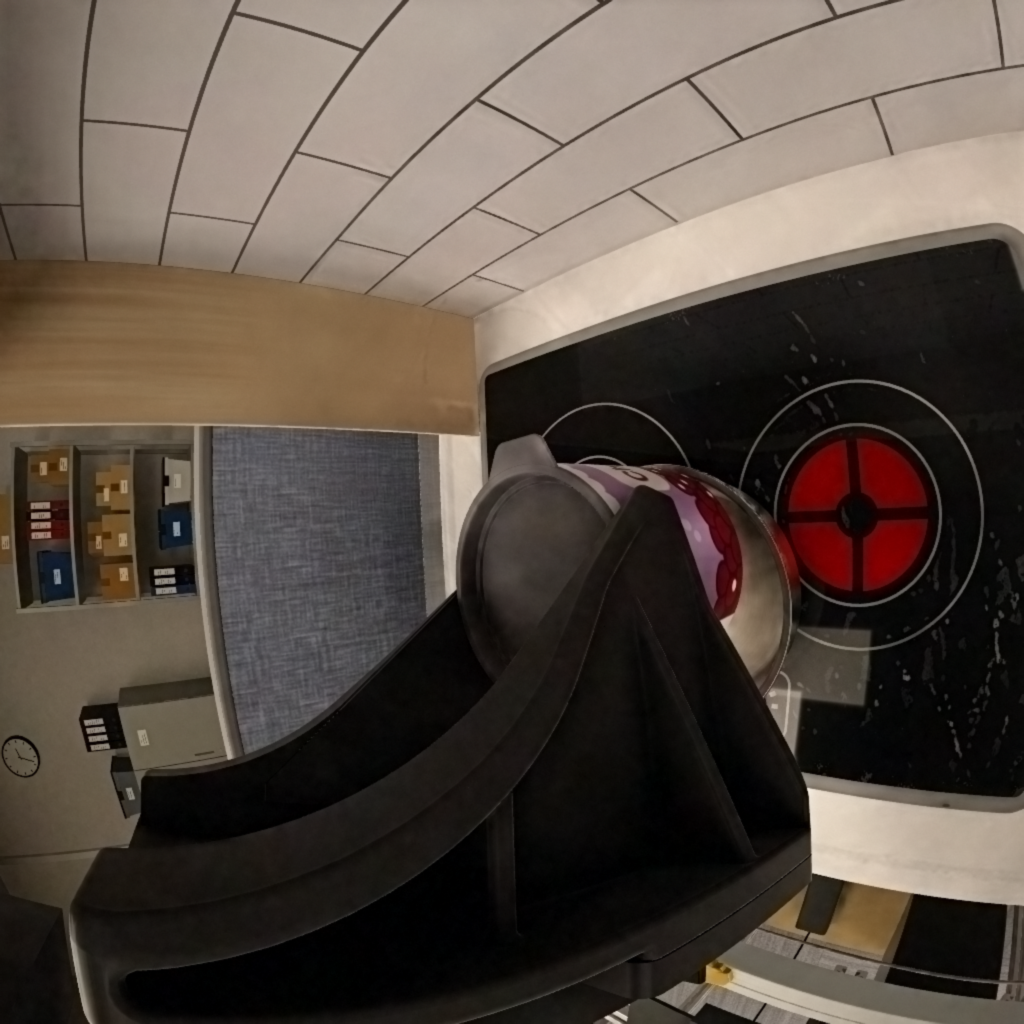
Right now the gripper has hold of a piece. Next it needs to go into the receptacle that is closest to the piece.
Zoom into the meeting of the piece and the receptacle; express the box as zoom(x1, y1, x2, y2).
zoom(380, 270, 920, 810)
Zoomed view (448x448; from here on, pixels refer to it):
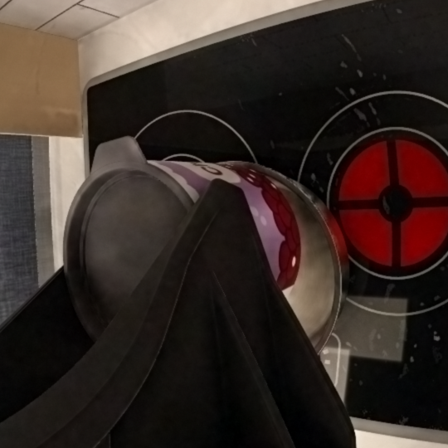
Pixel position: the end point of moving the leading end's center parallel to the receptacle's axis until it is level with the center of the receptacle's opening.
(239, 243)
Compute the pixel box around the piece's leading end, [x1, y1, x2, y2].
[165, 163, 301, 325]
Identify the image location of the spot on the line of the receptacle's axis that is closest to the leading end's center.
(216, 283)
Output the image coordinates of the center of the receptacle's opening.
(229, 279)
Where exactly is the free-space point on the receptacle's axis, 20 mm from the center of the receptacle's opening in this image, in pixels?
(201, 288)
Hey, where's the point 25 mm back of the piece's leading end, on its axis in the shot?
(187, 254)
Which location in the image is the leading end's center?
(226, 246)
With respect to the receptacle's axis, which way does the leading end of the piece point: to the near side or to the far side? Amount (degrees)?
0°
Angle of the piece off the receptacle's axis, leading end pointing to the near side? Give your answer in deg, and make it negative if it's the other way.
0
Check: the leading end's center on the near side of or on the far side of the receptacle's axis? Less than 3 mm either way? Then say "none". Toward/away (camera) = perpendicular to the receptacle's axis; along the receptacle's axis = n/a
Near side
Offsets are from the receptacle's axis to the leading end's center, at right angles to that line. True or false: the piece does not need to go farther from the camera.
False
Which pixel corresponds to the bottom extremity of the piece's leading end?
(247, 324)
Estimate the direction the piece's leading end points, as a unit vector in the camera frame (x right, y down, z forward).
[0.75, -0.04, 0.66]
